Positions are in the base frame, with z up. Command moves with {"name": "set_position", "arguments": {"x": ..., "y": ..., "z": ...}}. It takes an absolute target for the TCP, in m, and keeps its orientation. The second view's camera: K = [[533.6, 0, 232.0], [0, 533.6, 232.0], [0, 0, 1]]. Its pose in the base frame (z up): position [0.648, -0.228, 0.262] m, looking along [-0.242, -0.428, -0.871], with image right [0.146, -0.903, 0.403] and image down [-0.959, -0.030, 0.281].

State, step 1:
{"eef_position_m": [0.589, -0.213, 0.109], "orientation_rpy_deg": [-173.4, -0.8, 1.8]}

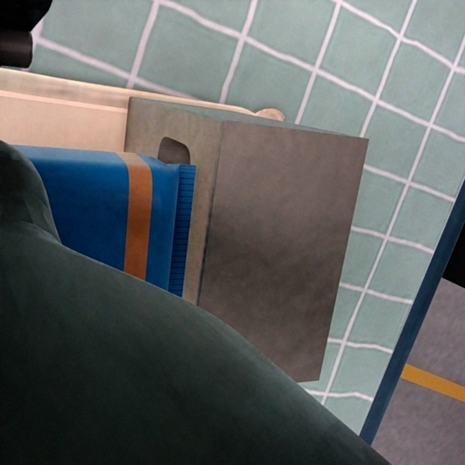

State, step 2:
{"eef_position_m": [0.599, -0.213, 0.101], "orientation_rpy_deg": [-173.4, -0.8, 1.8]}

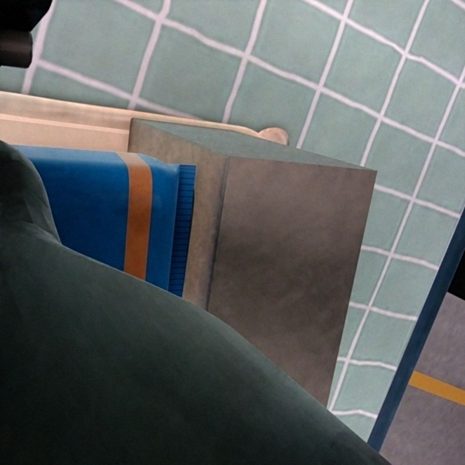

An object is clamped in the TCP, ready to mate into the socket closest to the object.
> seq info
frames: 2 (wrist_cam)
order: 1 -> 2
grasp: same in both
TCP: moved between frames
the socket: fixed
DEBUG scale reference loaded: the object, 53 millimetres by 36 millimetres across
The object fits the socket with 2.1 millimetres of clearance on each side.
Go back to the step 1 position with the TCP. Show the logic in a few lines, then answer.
Now at [0.599, -0.213, 0.101]
Move by [-0.010, 0.000, 0.008]
x: 0.599 - 0.010 = 0.589
y: -0.213 + 0.000 = -0.213
z: 0.101 + 0.008 = 0.109
Answer: {"name": "set_position", "arguments": {"x": 0.589, "y": -0.213, "z": 0.109}}
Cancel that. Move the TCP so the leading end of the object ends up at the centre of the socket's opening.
{"name": "set_position", "arguments": {"x": 0.590, "y": -0.217, "z": 0.072}}
